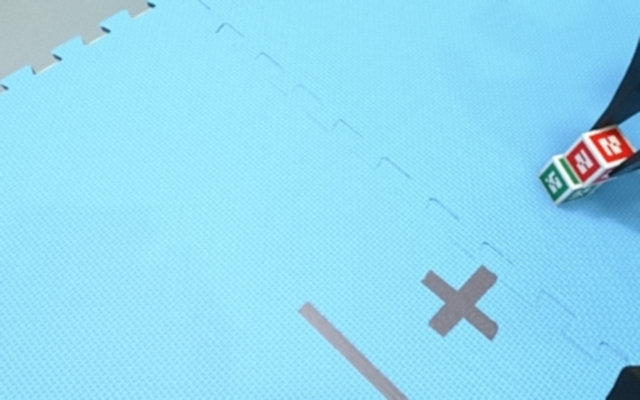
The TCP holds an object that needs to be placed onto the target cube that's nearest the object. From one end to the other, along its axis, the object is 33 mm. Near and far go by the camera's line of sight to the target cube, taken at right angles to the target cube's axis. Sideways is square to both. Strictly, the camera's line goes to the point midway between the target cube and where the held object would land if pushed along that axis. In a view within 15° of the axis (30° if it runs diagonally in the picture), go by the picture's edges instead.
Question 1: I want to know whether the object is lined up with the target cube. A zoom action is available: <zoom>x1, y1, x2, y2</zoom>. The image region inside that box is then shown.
<zoom>510, 100, 640, 230</zoom>
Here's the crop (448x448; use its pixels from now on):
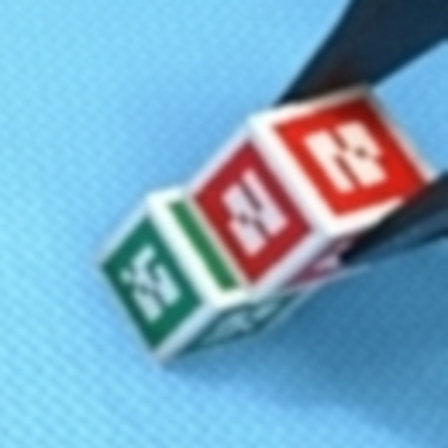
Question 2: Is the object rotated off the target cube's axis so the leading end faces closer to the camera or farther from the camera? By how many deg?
0 degrees
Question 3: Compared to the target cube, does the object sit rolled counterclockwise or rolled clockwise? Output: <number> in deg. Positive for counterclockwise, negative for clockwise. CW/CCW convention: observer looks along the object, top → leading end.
1
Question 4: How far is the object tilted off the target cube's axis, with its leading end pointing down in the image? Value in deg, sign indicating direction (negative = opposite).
-1
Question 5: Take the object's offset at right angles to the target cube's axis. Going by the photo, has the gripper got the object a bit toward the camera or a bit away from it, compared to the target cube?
A bit away from the camera, 6.2 mm.
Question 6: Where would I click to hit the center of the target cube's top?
(239, 234)
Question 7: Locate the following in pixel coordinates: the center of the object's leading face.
(270, 231)
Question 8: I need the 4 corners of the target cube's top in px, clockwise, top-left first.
(146, 195), (260, 163), (335, 273), (217, 308)
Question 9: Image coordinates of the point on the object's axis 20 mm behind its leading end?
(317, 186)
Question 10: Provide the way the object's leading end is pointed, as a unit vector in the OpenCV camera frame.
[-0.05, 0.45, 0.89]
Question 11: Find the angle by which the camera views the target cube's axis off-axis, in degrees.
43
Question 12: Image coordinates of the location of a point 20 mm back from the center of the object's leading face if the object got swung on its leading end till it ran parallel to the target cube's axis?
(317, 186)
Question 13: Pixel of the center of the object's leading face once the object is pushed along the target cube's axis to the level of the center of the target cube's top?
(269, 232)
